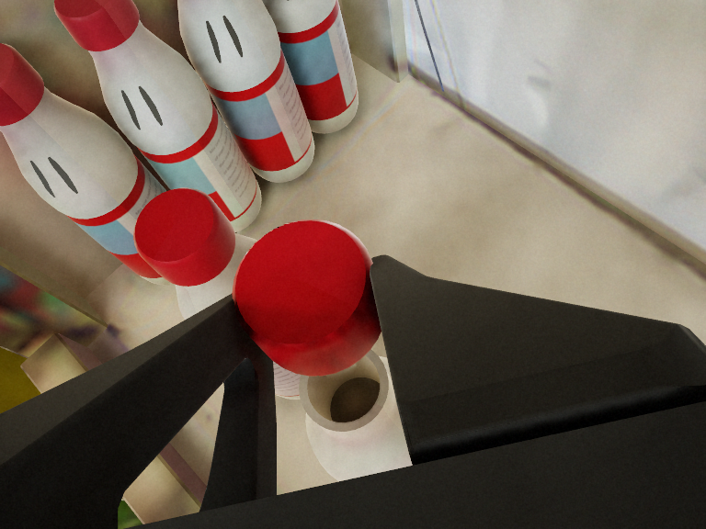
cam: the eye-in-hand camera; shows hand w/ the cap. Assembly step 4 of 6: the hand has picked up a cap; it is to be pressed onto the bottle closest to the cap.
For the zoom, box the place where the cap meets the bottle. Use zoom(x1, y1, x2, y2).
zoom(200, 180, 460, 440)
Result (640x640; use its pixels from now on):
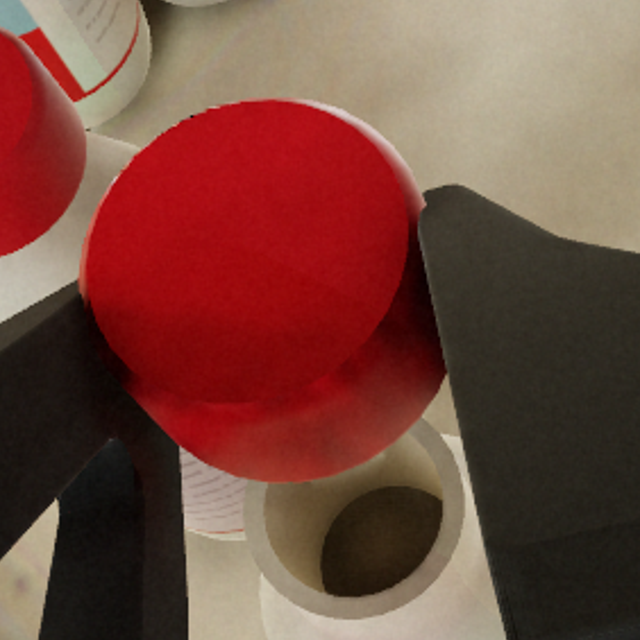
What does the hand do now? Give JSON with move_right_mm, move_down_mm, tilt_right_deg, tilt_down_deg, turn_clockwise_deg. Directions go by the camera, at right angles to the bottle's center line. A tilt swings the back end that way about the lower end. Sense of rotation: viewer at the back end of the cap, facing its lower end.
{"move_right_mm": -1.0, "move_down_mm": 6.7, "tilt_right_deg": 2, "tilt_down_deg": 2, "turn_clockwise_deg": 0}
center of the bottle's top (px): (353, 504)
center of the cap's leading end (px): (295, 321)
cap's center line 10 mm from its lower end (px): (261, 270)
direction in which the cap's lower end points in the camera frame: [0.19, 0.42, 0.89]
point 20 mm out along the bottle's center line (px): (314, 453)
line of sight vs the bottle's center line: 15°
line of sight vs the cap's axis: 25°
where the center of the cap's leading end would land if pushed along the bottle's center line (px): (363, 434)
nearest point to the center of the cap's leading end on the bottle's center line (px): (280, 408)
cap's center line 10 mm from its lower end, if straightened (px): (266, 274)
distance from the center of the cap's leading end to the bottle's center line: 7 mm
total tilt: 3°
